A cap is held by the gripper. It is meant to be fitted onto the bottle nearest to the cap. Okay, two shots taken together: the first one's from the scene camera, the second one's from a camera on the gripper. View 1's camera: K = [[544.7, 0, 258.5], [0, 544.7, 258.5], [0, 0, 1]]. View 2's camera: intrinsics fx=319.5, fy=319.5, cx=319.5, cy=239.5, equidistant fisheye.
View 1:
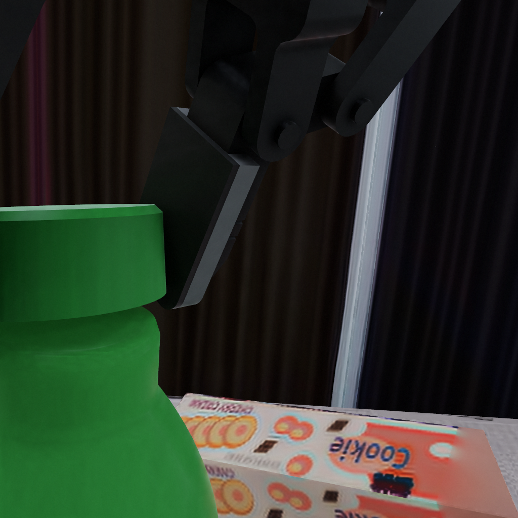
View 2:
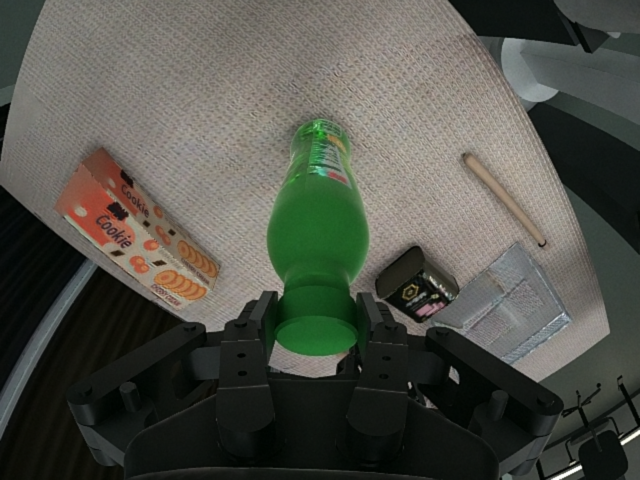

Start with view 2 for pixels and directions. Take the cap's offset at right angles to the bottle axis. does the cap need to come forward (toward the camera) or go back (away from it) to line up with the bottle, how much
forward, 3 mm

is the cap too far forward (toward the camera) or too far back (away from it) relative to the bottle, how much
too far back, 3 mm

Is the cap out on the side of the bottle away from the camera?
Yes

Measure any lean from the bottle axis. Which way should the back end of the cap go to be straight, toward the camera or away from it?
Toward the camera, by 10°.

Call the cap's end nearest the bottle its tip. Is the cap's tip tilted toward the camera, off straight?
Yes.
